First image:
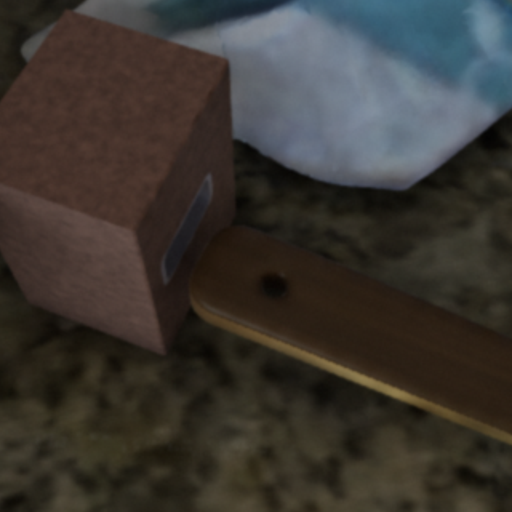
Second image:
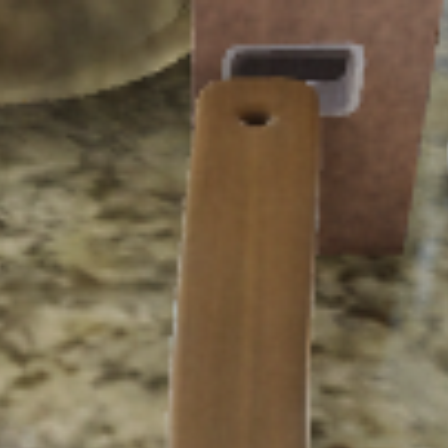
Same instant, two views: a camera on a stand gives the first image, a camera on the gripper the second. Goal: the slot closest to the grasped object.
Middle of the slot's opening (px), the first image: (188, 228)
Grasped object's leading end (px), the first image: (199, 262)
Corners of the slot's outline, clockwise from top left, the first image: (208, 175), (210, 200), (168, 282), (163, 259)
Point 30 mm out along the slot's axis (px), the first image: (302, 269)
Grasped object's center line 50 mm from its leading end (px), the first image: (393, 342)
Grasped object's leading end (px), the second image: (257, 100)
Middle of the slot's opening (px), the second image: (291, 81)
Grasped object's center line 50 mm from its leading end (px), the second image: (253, 228)
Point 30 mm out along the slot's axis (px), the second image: (294, 138)
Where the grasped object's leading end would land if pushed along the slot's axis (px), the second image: (257, 89)
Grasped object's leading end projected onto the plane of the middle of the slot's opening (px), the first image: (176, 254)

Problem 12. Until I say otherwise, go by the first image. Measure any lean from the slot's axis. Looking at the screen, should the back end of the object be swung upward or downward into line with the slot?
upward

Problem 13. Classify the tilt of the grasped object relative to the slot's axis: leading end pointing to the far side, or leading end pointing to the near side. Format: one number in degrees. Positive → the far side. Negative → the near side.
-4

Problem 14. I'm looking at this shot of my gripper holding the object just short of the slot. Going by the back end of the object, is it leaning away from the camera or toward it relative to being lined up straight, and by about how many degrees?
Away from the camera, 4°

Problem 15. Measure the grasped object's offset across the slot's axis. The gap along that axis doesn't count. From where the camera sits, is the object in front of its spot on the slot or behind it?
in front

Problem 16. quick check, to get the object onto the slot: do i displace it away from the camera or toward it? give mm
away from the camera, 2.0 mm

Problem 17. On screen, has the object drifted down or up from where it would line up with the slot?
Down

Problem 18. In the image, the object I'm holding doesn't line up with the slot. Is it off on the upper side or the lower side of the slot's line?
lower

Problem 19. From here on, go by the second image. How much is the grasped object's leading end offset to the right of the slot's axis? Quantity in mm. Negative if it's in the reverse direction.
-7.1
